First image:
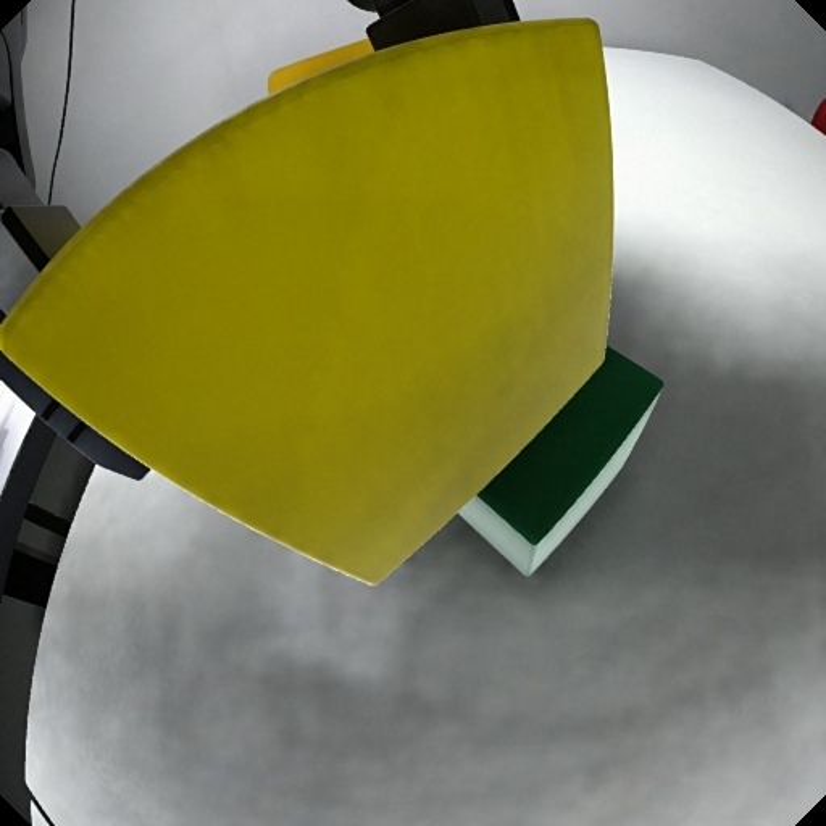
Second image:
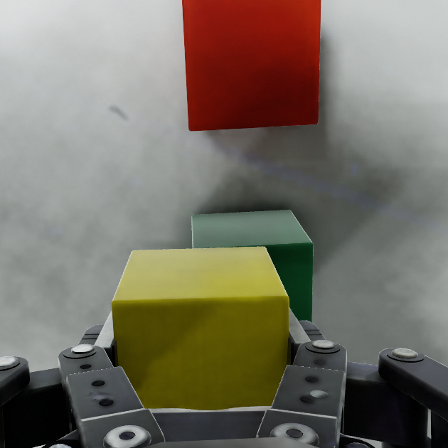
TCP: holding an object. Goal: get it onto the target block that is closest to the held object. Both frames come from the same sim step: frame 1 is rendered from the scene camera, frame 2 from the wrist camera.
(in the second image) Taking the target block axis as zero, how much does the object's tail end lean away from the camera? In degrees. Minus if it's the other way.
-4

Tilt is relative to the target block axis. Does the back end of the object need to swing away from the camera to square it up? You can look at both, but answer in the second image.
Yes

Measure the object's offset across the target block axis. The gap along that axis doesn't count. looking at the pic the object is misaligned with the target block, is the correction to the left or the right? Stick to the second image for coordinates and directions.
to the right

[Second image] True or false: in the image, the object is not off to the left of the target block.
False

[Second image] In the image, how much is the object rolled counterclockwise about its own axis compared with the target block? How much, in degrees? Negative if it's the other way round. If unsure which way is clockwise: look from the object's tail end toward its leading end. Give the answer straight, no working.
-1

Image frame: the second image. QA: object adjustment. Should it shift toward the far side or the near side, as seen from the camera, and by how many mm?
Far side, 11 mm

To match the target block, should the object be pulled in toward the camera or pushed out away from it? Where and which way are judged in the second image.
Pushed out

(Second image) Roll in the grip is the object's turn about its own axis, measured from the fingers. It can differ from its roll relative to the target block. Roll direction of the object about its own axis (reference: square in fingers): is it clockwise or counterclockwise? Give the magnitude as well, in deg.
0°
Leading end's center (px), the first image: [402, 382]
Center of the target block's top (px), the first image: [524, 391]
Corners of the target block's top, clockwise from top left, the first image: [375, 403], [510, 289], [667, 380], [535, 547]
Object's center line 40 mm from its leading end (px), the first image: [290, 170]
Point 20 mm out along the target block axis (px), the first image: [522, 330]
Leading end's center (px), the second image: [200, 310]
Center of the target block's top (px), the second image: [254, 301]
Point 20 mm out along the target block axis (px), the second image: [260, 324]
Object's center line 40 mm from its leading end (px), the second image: [201, 363]
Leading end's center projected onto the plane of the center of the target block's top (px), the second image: [199, 286]
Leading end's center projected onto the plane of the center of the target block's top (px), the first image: [427, 438]
